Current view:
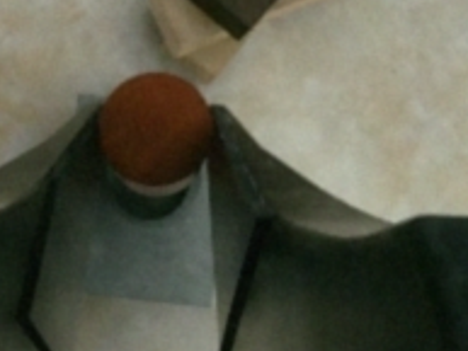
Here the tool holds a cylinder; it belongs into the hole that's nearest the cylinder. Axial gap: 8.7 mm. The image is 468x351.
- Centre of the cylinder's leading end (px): [157, 146]
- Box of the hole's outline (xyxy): [107, 124, 201, 222]
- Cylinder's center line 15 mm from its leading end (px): [156, 137]
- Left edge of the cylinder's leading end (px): [109, 147]
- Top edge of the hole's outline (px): [155, 124]
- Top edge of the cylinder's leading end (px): [157, 100]
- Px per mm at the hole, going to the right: 3.1
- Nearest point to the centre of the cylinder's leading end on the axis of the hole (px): [159, 170]
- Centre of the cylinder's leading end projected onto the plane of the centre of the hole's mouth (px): [153, 149]
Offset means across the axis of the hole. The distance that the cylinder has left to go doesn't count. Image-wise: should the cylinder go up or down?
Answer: Down
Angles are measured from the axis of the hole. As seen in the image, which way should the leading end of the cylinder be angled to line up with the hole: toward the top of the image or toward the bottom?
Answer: top
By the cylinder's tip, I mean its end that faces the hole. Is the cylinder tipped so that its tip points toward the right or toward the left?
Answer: Its tip points toward the right.
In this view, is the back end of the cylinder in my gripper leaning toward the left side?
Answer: Yes
